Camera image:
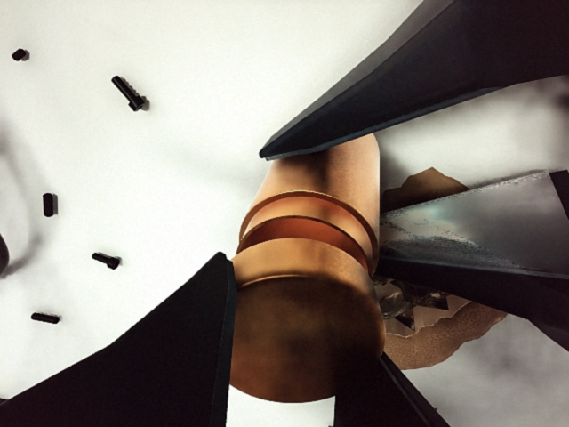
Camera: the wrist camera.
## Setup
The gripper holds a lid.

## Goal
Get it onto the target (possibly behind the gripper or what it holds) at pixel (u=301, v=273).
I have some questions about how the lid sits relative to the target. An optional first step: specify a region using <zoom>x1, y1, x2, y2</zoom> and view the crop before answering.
<zoom>100, 120, 400, 420</zoom>
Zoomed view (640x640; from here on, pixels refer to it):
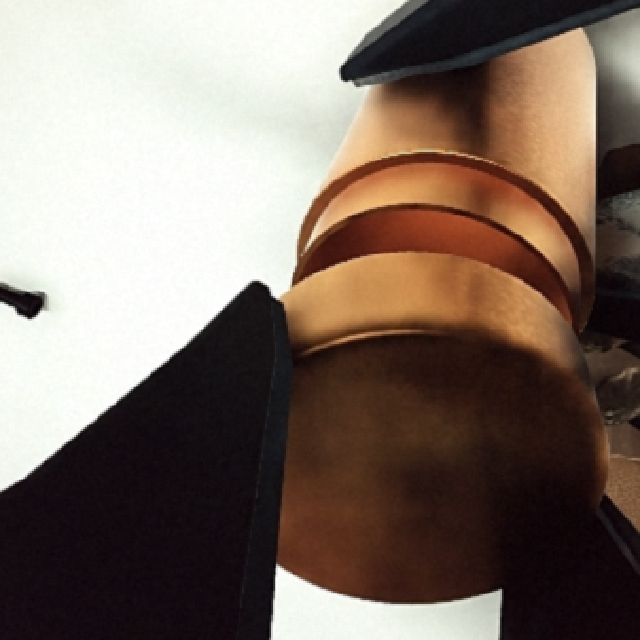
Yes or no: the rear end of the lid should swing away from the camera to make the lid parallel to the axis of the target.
Yes
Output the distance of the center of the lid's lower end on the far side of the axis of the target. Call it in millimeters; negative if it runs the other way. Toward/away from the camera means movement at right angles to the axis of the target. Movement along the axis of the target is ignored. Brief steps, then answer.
Leading end at (411, 398), target at (430, 326)
Gap along the axis ≈ 10.0 mm
Pushed straight on, it lands at (428, 328)
Its miss has a component of 2.4 px away from the camera
Scale that way ≈ 7.18 px/mm
Offset = 2.4 / 7.18 = 0.3 mm
Answer: 0.3
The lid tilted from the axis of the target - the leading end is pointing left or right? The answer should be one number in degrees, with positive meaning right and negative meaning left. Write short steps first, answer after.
Leading end at (411, 398)
10 mm back along its center line: (412, 481)
If it were straight, that would be at (390, 484)
The difference has a component of 20.6 px right
At about 11.84 px/mm, that's 20.6 / 11.84 = 1.7 mm
Its rear end leans asin(1.7 / 10) = 10° that way, so its leading end points left
Answer: -10
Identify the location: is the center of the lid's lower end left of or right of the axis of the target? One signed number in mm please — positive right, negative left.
-0.1
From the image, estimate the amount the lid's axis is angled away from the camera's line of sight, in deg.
42°
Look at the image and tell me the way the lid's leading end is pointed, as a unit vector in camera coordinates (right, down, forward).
[0.01, -0.49, 0.87]
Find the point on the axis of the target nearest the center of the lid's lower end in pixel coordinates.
(412, 396)
